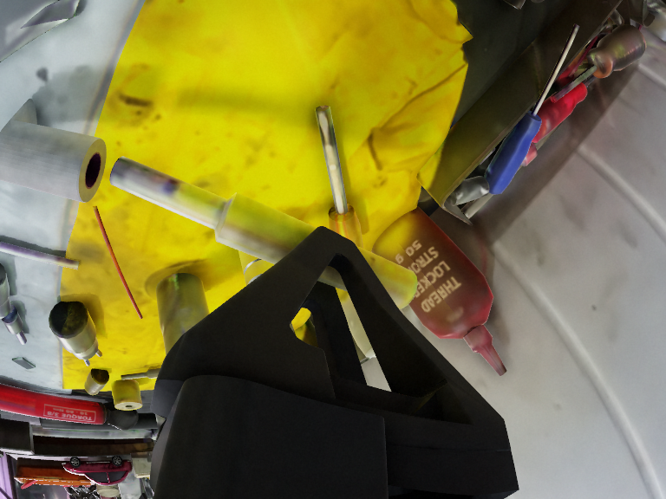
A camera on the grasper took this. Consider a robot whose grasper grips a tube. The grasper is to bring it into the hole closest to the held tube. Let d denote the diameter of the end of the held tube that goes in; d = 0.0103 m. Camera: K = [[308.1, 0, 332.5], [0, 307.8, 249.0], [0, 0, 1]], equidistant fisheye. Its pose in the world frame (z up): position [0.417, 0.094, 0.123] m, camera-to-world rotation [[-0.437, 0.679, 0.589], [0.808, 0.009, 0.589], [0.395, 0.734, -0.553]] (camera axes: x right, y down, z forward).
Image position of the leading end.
x=116, y=169
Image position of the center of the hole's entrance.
x=93, y=170
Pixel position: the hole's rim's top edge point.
x=97, y=153
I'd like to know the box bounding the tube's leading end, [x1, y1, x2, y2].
[108, 155, 123, 183]
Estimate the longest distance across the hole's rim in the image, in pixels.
35
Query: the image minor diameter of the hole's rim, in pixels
12
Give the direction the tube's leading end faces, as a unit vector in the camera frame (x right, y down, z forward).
[-0.84, -0.36, -0.40]
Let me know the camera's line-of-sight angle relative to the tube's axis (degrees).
70.7
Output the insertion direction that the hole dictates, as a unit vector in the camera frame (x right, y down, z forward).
[-0.89, -0.22, -0.40]
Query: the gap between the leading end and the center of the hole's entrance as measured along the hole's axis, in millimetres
7.4
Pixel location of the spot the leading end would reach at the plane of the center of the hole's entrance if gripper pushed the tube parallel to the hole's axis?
x=97, y=165
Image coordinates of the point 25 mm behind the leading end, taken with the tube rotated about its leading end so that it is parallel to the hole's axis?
x=185, y=187
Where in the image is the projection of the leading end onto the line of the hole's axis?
x=112, y=175
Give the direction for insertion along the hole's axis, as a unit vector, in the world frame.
[0.00, -0.96, -0.30]
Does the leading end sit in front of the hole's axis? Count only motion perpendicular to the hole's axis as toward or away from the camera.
no
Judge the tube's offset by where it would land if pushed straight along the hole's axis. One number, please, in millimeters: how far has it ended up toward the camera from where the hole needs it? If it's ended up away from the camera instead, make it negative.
-2.3 mm
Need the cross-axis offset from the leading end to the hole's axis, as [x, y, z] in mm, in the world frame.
[0.3, -0.9, 2.9]
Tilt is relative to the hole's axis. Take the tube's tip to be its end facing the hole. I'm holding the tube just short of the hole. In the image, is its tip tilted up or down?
Up
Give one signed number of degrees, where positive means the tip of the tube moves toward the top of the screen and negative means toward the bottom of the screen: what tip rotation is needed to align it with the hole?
-8.3
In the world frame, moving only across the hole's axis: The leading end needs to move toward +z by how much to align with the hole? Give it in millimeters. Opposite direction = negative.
2.9
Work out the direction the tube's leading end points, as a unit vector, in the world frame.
[-0.11, -0.92, -0.38]
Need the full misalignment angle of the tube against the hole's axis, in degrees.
8.3
